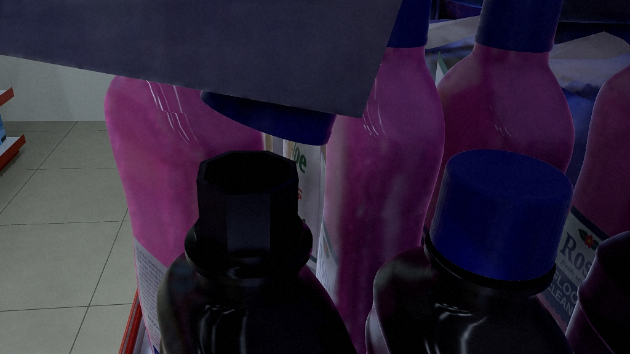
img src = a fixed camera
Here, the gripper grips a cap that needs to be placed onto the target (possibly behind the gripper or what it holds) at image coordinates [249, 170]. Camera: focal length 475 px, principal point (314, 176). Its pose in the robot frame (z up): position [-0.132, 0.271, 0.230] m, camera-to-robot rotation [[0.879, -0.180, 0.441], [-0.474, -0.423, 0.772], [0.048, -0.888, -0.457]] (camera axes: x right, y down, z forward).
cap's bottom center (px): (265, 118)
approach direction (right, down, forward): [-0.05, 0.89, 0.46]
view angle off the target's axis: 63°
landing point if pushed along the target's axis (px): (265, 167)
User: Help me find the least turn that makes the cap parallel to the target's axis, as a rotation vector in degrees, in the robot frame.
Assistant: [1, -21, 0]
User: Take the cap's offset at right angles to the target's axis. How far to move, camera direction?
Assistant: 1.5 mm toward the camera.
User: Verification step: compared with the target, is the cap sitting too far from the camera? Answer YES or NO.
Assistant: YES
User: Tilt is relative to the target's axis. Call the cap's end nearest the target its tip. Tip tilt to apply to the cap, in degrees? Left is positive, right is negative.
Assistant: -19°
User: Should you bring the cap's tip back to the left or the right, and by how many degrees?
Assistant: The right, 19°
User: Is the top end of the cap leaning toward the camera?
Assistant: No
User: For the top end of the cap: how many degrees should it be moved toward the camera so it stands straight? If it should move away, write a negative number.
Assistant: +9°
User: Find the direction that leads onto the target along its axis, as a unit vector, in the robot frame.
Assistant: [0.00, 0.00, -1.00]
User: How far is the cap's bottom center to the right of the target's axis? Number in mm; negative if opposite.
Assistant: 3.6
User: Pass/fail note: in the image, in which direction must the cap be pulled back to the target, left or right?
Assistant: Left
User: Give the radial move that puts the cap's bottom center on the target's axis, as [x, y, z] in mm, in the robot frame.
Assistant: [-3.9, -0.1, 0.0]
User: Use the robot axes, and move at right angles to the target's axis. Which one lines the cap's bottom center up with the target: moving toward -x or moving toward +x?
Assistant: -x
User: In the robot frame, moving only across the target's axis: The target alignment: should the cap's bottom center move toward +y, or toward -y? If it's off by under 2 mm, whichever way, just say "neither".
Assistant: neither
